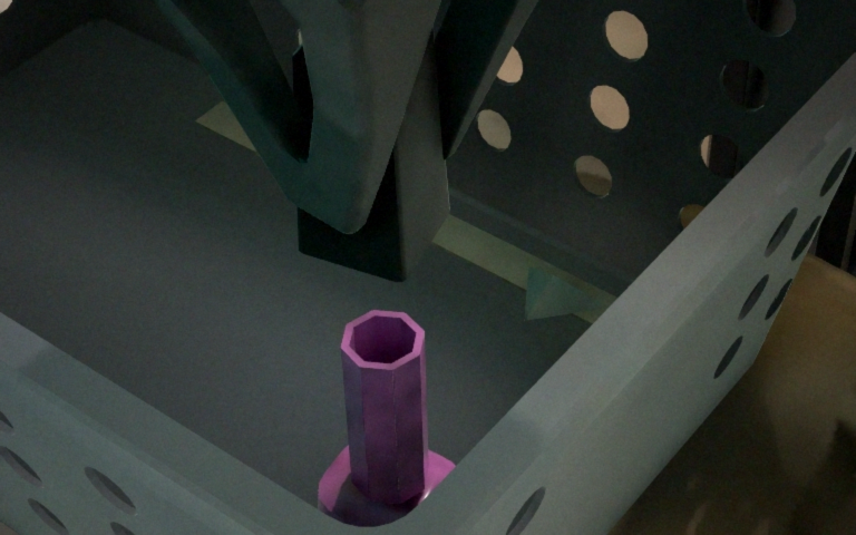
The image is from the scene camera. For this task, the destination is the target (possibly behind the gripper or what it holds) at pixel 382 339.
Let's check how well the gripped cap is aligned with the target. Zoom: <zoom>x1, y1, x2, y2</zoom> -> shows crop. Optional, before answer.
<zoom>220, 150, 540, 470</zoom>
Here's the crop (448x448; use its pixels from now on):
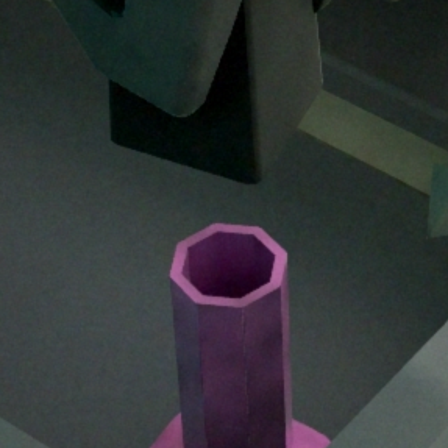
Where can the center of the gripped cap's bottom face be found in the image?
(217, 110)
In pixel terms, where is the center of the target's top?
(228, 264)
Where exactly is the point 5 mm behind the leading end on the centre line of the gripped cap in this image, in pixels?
(215, 79)
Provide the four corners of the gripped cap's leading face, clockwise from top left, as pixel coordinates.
(179, 37), (327, 80), (258, 188), (105, 141)
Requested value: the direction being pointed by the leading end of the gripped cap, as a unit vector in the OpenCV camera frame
[0.02, 0.71, 0.70]
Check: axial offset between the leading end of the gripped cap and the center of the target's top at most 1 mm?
No
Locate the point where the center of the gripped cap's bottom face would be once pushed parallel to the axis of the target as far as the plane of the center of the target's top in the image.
(226, 273)
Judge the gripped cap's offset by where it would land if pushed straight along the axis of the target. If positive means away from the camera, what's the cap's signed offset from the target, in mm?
-2 mm
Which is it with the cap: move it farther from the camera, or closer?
Move it farther from the camera, 2 mm.
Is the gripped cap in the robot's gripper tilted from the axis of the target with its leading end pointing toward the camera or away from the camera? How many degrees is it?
Away, 1°
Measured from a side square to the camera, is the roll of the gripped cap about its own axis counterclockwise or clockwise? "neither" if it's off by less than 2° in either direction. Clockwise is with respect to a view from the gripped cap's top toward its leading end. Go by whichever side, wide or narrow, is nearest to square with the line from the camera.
Clockwise
